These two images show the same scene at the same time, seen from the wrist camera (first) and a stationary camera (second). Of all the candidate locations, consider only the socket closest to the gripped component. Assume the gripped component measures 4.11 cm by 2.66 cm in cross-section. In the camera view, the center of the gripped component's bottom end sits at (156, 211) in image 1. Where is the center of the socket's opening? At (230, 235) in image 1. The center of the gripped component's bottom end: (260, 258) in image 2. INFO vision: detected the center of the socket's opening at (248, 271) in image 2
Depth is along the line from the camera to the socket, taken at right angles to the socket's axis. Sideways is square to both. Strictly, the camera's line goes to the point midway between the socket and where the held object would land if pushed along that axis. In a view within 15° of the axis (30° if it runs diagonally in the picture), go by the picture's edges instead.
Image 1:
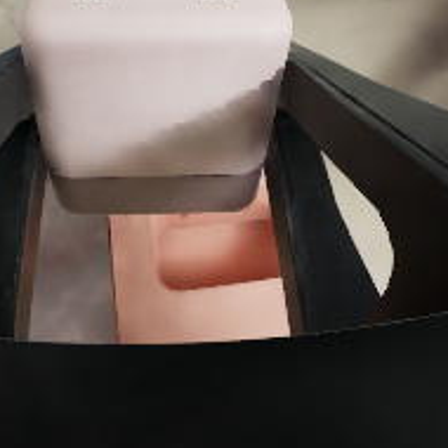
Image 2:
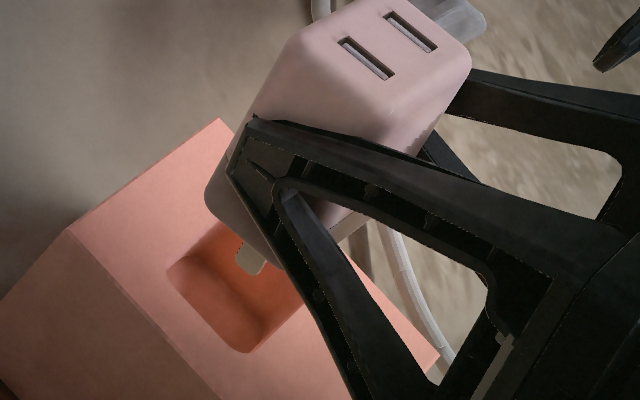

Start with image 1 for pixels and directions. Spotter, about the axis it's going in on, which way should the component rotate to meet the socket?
Counterclockwise
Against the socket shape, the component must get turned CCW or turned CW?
CCW
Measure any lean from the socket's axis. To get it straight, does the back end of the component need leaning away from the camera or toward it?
Toward the camera
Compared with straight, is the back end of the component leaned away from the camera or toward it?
Away from the camera
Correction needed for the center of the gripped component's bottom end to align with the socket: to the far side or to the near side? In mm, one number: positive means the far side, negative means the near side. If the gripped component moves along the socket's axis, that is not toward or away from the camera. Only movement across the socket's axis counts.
5
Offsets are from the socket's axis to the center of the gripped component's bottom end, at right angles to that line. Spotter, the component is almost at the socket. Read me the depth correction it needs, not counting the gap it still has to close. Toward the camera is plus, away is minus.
-5 mm
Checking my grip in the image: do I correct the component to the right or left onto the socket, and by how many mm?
Right, 20 mm
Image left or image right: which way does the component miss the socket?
Image left
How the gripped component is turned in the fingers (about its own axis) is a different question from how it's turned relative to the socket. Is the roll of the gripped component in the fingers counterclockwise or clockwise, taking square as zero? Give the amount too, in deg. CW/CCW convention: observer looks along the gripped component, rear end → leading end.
counterclockwise, 1 degree
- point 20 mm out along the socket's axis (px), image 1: (238, 207)
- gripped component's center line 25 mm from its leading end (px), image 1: (155, 139)
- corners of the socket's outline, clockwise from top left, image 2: (155, 267), (252, 187), (334, 274), (243, 362)
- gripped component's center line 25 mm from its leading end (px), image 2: (309, 176)
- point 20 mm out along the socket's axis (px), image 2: (295, 225)
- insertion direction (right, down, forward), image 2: [-0.56, 0.54, 0.63]
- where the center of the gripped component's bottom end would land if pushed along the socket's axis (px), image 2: (203, 312)
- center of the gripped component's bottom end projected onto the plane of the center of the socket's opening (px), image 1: (158, 243)
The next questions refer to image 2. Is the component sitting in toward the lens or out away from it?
in
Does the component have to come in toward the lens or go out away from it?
out
